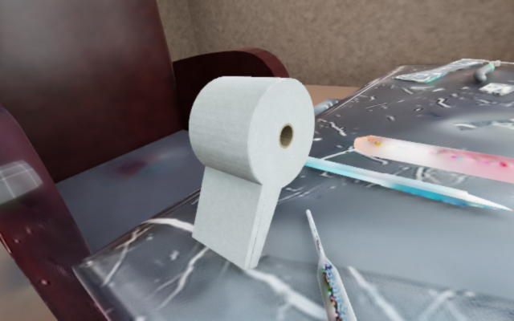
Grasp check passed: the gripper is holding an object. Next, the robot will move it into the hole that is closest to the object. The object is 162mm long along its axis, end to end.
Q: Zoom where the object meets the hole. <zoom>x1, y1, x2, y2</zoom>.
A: <zoom>250, 50, 460, 260</zoom>
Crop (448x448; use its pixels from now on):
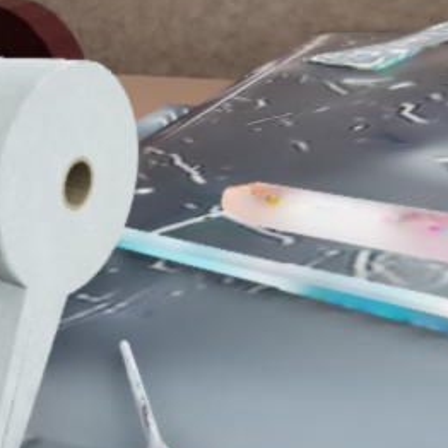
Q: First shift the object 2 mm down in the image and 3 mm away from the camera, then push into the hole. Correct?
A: Yes. It's already straight, so go ahead.
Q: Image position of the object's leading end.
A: (226, 198)
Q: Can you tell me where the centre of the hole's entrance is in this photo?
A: (78, 184)
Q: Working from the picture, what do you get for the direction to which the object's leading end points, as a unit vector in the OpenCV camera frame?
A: [-0.74, -0.21, 0.64]
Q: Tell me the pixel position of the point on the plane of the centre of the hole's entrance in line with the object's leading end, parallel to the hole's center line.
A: (72, 171)
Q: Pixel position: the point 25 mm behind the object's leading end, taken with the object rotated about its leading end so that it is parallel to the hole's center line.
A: (385, 226)
